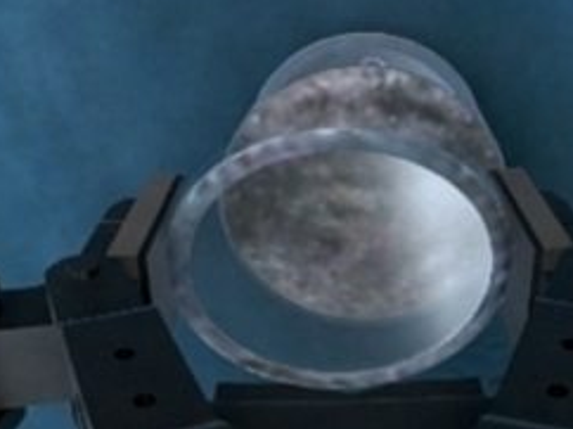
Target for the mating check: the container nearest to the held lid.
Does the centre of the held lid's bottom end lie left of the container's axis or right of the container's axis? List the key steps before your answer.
Leading end at [339, 255], container at [363, 202]
Gap along the axis ≈ 19.4 mm
Pushed straight on, it lands at [343, 206]
Its miss has a component of 18.8 px left
Scale that way ≈ 5.0 px/mm
Offset = 18.8 / 5.0 = 3.8 mm
Final answer: Left
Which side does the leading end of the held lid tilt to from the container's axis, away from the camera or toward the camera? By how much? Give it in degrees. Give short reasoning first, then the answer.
Leading end at [339, 255]
10 mm back along its center line: [339, 293]
If it were straight, that would be at [336, 285]
The difference has a component of 9.0 px away from the camera
At about 4.95 px/mm, that's 9.0 / 4.95 = 1.8 mm
Its back end leans asin(1.8 / 10) = 10° that way, so its leading end points toward the camera
Final answer: Toward, 10°
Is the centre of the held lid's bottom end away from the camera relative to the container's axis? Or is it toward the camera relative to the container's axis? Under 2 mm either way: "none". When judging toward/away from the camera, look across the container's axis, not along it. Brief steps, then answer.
Leading end at [339, 255], container at [363, 202]
Gap along the axis ≈ 19.4 mm
Pushed straight on, it lands at [343, 206]
Its miss has a component of 5.2 px away from the camera
Scale that way ≈ 4.45 px/mm
Offset = 5.2 / 4.45 = 1.2 mm
Final answer: none
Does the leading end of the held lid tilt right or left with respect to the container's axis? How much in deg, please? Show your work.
Leading end at [339, 255]
10 mm back along its center line: [339, 293]
If it were straight, that would be at [336, 285]
The difference has a component of 4.3 px right
At about 5.97 px/mm, that's 4.3 / 5.97 = 0.7 mm
Its back end leans asin(0.7 / 10) = 4° that way, so its leading end points left
Final answer: Left, 4°
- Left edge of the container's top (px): [218, 191]
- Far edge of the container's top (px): [353, 322]
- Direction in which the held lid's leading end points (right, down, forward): [0.04, -0.44, 0.90]
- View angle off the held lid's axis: 41°
